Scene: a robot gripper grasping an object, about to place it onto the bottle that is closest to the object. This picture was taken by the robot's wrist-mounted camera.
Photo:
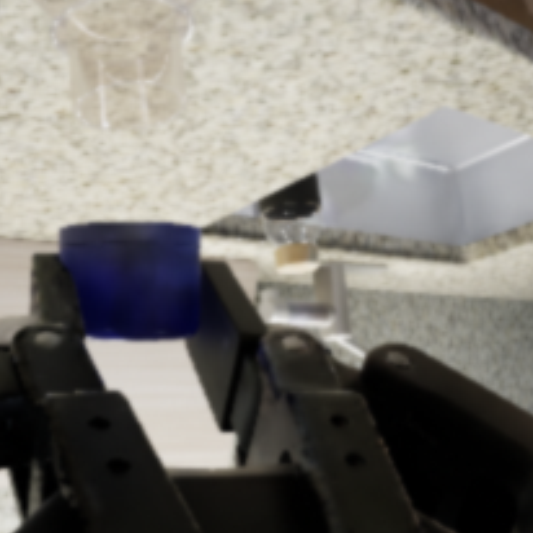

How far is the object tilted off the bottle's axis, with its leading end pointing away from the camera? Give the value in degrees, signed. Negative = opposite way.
-10
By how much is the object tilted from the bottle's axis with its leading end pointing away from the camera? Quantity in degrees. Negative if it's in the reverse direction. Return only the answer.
-10
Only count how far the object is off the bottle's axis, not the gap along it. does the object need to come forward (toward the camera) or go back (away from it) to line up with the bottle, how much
forward, 8.1 mm
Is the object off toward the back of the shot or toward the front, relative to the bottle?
Toward the back
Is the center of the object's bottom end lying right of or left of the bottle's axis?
left
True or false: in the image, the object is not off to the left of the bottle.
False
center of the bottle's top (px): (130, 106)
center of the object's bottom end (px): (129, 229)
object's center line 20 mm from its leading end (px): (129, 323)
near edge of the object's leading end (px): (127, 220)
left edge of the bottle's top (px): (71, 111)
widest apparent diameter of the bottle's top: 117 px
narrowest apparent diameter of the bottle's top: 50 px
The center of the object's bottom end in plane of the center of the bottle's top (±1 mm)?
no
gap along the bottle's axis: 25.1 mm
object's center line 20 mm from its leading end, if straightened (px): (135, 321)
